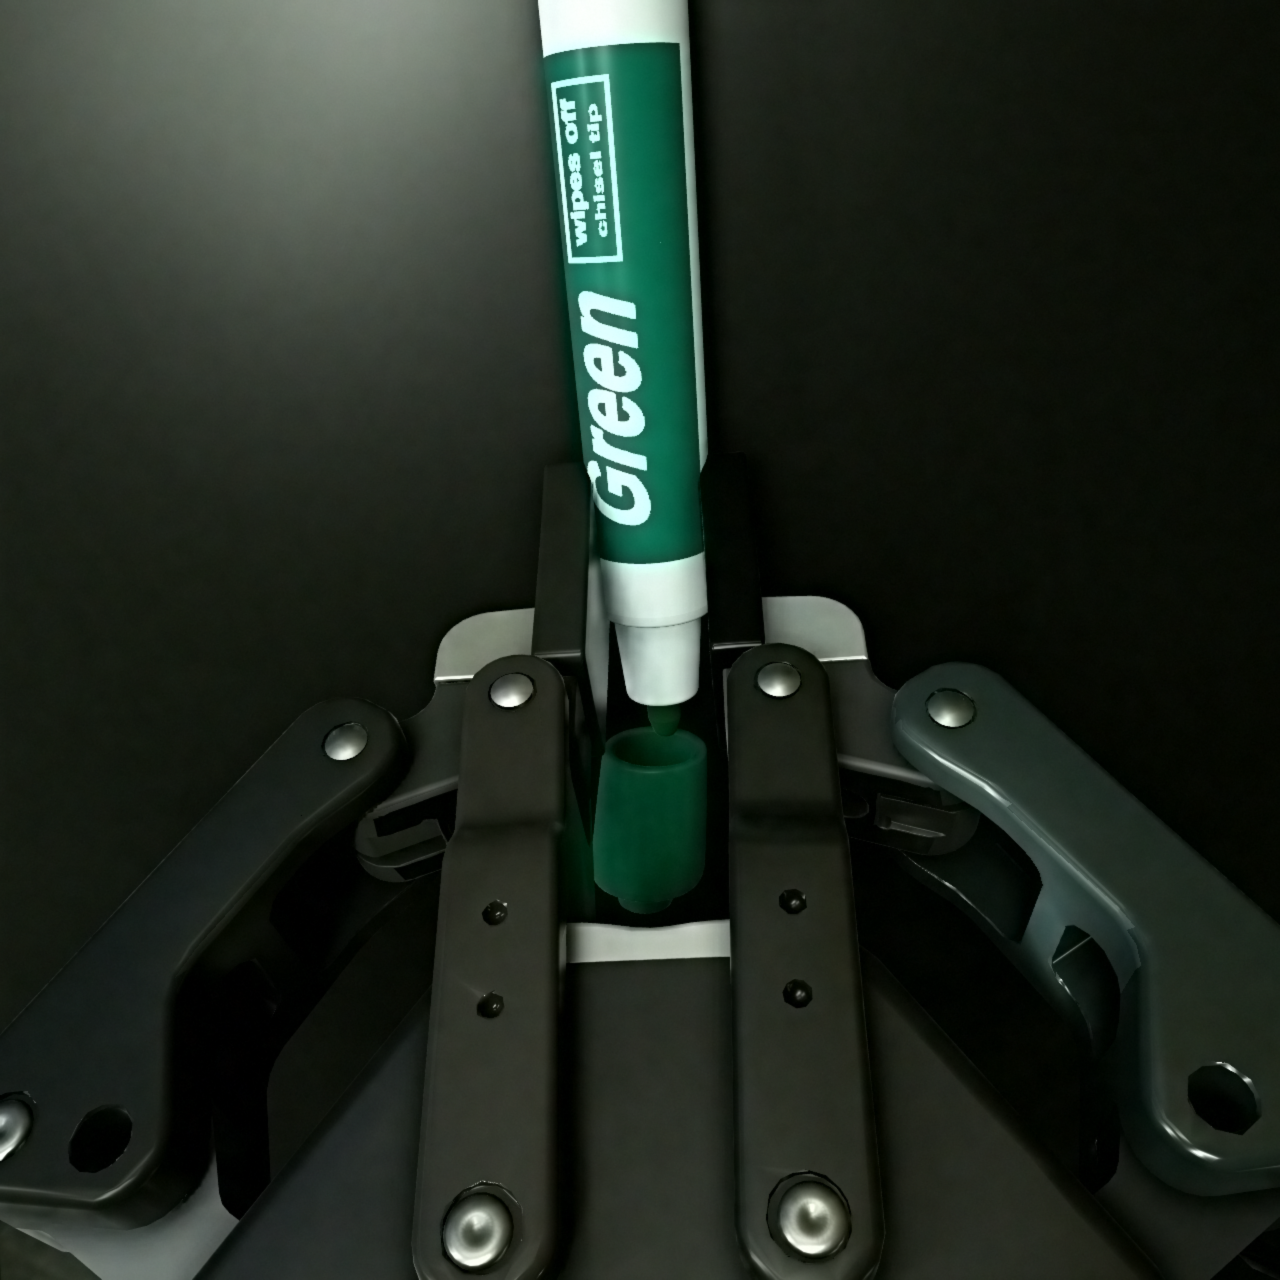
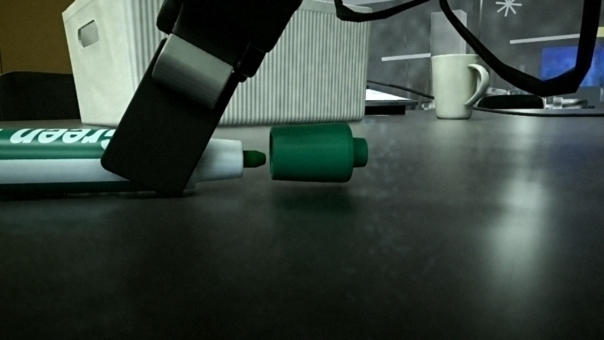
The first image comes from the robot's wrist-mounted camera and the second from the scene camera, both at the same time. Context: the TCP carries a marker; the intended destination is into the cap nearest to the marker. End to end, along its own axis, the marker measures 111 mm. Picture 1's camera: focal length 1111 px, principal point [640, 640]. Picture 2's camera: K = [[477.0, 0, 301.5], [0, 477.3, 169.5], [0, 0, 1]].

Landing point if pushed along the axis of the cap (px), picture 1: [665, 742]
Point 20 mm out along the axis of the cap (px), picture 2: [202, 155]
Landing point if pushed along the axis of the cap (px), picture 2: [271, 158]
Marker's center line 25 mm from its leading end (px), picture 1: [654, 581]
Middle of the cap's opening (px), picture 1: [654, 747]
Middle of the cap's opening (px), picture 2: [271, 153]
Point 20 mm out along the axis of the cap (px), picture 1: [654, 626]
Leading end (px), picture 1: [665, 732]
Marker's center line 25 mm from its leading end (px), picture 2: [179, 160]
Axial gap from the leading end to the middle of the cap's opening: 1.7 mm
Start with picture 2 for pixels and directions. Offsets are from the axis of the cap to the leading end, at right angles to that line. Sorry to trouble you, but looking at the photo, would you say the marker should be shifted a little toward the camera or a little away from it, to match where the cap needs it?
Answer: toward
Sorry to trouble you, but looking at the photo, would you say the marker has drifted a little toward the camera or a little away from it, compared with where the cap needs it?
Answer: away
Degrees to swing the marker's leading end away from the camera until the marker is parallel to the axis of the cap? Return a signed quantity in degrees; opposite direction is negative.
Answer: -4.0
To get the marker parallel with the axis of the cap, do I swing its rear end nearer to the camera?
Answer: No
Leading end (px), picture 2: [265, 158]
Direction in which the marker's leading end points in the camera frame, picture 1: [0.07, 0.93, 0.37]
